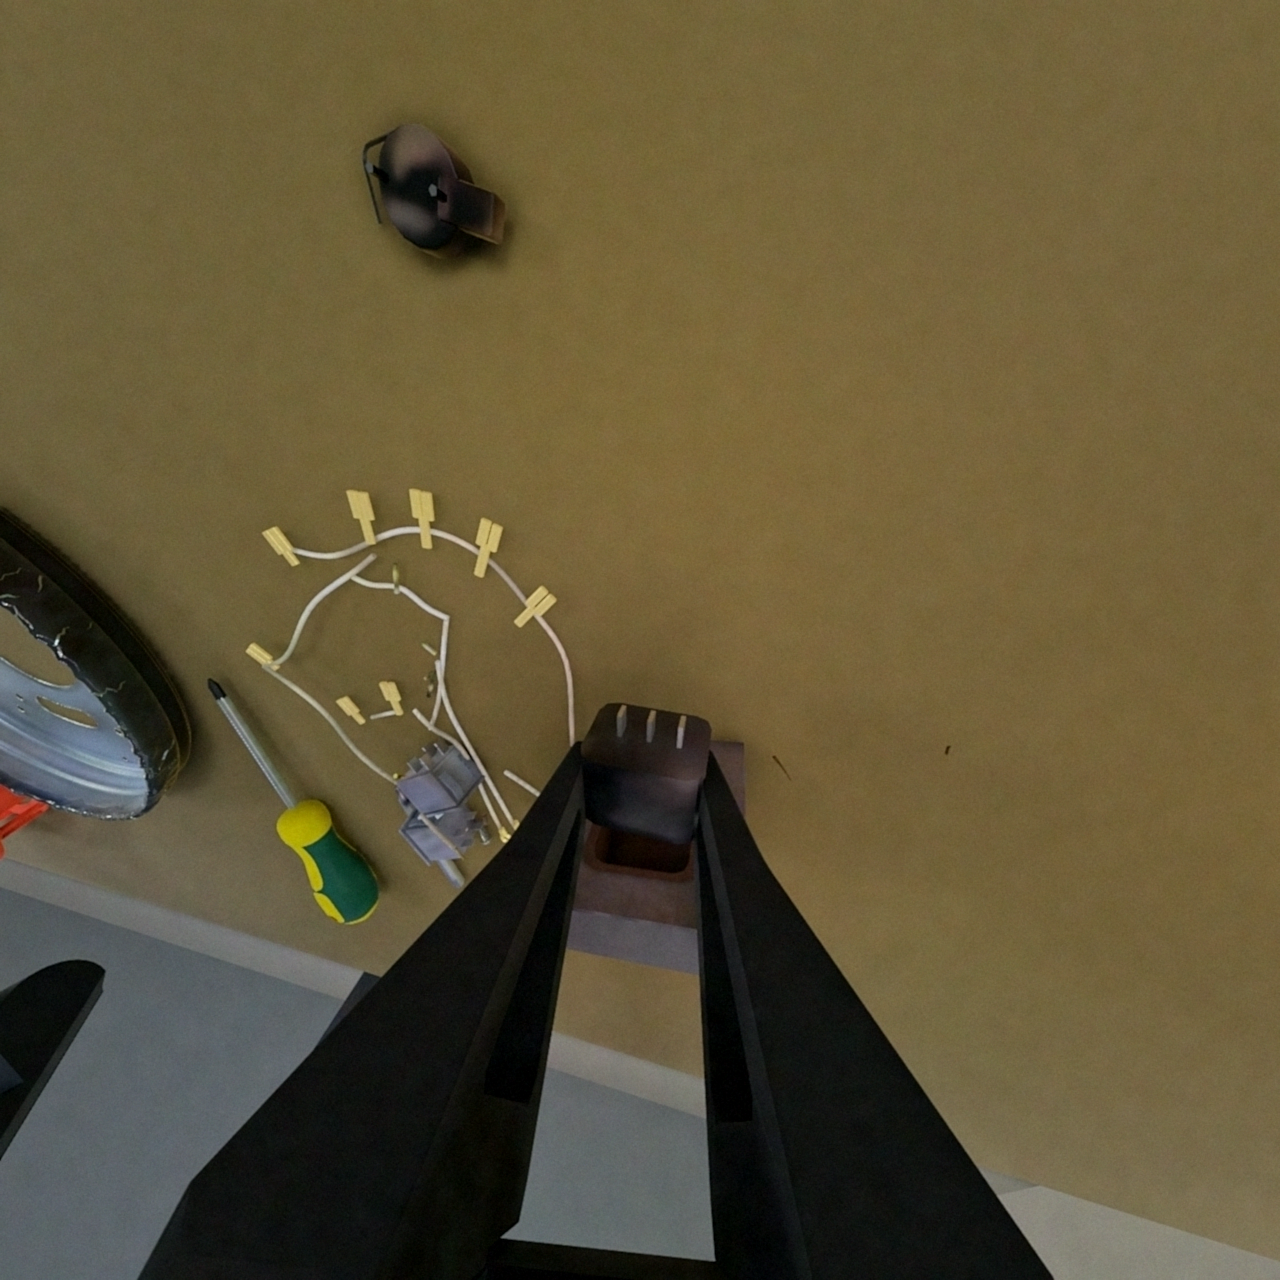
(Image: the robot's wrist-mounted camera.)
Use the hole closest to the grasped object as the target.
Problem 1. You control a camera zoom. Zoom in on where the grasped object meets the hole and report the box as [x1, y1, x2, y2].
[470, 520, 990, 1040]
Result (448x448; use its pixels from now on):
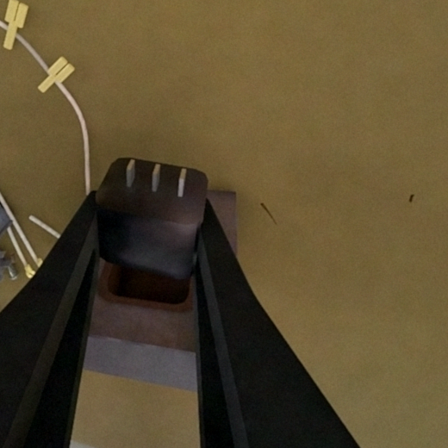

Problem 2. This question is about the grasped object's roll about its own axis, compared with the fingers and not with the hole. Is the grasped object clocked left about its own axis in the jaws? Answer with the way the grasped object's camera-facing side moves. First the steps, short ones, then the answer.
Across its leading end, its midline runs from [106, 230] to [198, 250]
Square in the fingers, that would run from [104, 237] to [198, 242]
So it's rolled about 11° left
Final answer: yes

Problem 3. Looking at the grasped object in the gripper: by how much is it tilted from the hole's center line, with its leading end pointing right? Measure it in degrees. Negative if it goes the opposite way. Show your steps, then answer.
Leading end at [151, 240]
20 mm back along its center line: [153, 190]
If it were straight, that would be at [146, 190]
The difference has a component of 7.1 px right
At about 3.68 px/mm, that's 7.1 / 3.68 = 1.9 mm
Its rear end leans asin(1.9 / 20) = 5° that way, so its leading end points left
Final answer: -5

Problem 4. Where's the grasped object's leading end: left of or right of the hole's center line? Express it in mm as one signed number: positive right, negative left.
+1.4

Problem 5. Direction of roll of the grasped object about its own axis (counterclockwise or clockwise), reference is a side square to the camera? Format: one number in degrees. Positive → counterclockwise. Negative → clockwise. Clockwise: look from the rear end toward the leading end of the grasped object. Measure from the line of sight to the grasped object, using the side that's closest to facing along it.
-11

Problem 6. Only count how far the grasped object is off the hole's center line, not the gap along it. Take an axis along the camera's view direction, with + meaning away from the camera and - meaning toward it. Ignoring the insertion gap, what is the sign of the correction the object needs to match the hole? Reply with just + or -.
+

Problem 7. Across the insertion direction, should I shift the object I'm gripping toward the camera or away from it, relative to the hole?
I should shift it away from the camera.
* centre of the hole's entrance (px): [150, 270]
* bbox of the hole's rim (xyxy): [103, 240, 193, 306]
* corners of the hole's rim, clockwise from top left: [120, 240], [193, 249], [187, 306], [103, 293]
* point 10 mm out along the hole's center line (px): [148, 253]
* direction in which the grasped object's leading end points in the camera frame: [-0.02, 0.87, 0.50]
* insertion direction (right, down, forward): [0.08, 0.86, 0.50]
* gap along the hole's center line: 36.1 mm
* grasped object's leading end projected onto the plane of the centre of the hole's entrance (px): [158, 309]
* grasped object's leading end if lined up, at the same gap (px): [142, 202]
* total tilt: 6°
